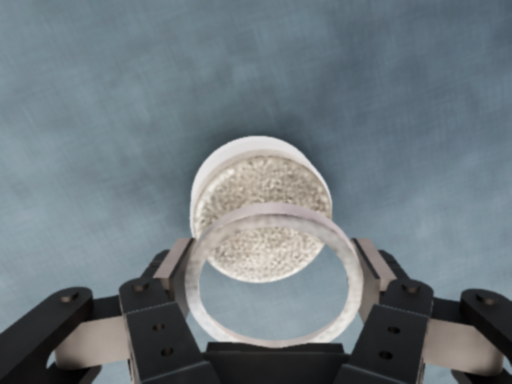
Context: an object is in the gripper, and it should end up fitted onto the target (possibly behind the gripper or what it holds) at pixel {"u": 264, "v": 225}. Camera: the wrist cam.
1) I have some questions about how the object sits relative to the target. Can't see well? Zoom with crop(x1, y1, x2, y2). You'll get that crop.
crop(110, 74, 420, 384)
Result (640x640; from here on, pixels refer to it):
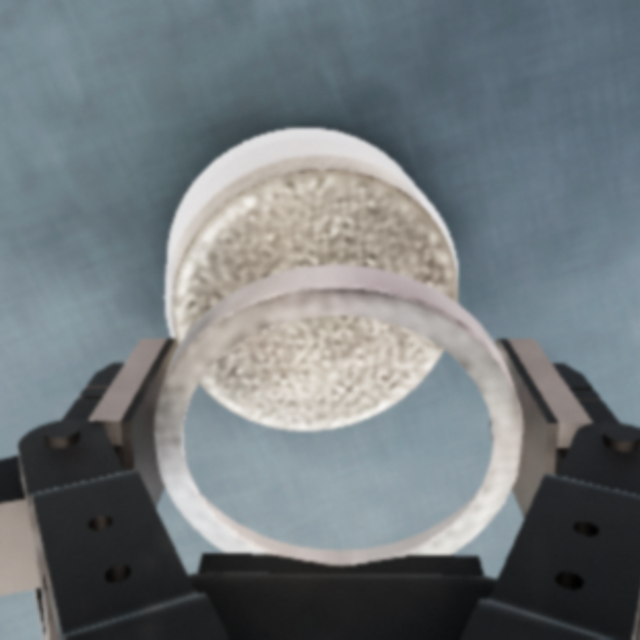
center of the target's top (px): (319, 312)
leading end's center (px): (336, 422)
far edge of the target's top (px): (354, 427)
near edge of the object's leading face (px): (288, 269)
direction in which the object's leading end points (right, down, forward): [0.03, -0.41, 0.91]
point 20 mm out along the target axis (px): (336, 365)
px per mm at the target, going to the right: 5.2
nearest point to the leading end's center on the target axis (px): (335, 360)
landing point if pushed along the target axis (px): (320, 368)
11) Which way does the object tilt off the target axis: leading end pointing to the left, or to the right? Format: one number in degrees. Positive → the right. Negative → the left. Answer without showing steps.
+10
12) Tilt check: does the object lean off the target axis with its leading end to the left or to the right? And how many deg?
right, 10°
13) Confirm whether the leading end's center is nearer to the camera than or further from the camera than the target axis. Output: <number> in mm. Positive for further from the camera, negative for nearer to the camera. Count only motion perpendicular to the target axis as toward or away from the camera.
+12.3
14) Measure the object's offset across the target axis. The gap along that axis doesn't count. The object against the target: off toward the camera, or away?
away
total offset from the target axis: 12.6 mm
